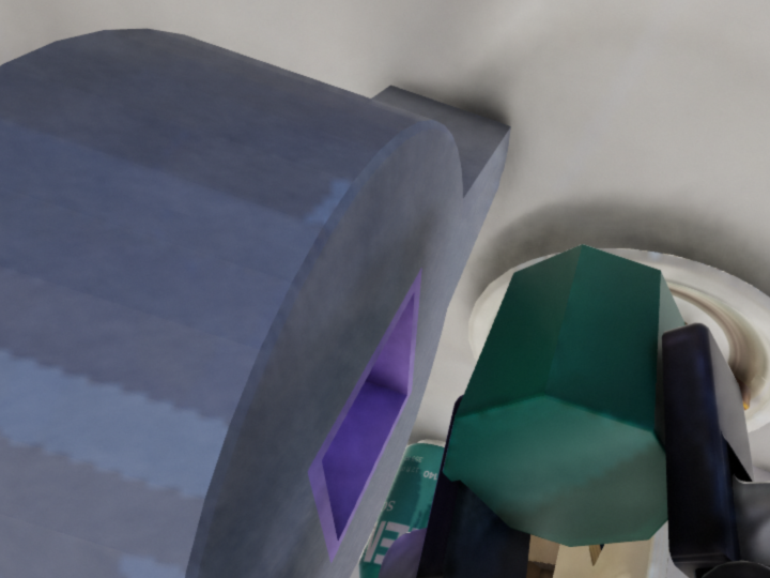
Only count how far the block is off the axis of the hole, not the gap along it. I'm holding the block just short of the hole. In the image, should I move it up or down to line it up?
down
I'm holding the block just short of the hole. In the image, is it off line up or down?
up
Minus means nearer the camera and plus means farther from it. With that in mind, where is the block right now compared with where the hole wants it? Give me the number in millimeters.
-13.7 mm
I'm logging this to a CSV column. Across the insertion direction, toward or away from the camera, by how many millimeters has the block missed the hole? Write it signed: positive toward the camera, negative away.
13.7
